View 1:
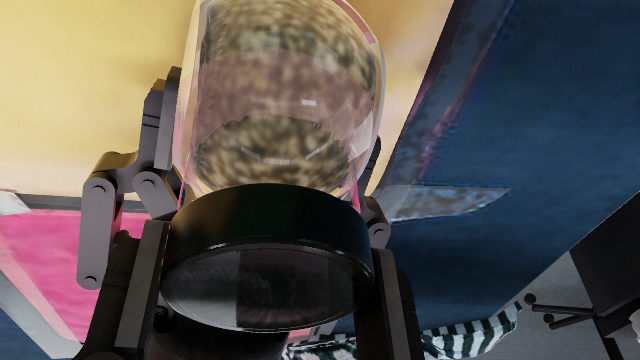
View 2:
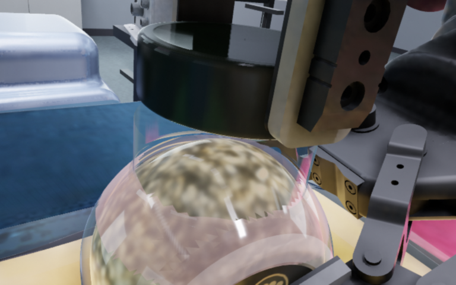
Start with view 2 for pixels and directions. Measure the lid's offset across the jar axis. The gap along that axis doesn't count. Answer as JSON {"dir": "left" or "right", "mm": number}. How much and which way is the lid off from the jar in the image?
{"dir": "right", "mm": 2.2}
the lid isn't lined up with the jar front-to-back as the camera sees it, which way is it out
back, away from the camera
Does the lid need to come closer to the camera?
Yes.
